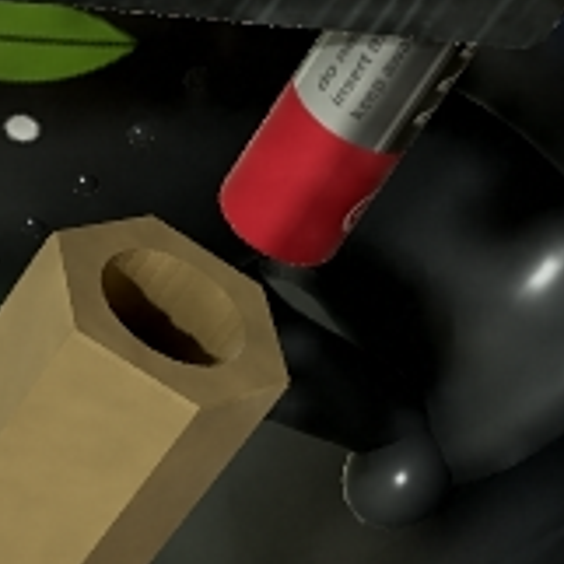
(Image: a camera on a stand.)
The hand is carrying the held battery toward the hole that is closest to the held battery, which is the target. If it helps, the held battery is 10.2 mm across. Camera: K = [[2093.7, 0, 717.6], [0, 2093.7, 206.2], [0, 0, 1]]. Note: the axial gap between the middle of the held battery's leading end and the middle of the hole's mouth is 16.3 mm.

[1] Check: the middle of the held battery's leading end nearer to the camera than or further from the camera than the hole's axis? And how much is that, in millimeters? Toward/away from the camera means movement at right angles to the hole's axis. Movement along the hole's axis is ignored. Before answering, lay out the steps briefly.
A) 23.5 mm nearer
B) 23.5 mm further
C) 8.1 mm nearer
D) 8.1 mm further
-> Leading end at [268, 235], hole at [174, 306]
Gap along the axis ≈ 16.3 mm
Pushed straight in, it lands at [167, 370]
Its miss has a component of 56.9 px nearer to the camera
Scale that way ≈ 7.0 px/mm
Offset = 56.9 / 7.0 = 8.1 mm
Answer: C
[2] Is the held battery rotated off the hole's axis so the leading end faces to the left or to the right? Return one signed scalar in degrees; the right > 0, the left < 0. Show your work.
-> Leading end at [268, 235]
20 mm back along its center line: [394, 47]
If it were straight, that would be at [403, 53]
The difference has a component of 10.6 px to the left
At about 13.39 px/mm, that's 10.6 / 13.39 = 0.8 mm
Its back end leans asin(0.8 / 20) = 2° that way, so its leading end points to the right
Answer: 2
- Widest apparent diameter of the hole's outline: 161 px
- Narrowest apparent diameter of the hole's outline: 91 px
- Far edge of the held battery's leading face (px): [287, 208]
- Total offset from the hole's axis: 8.6 mm
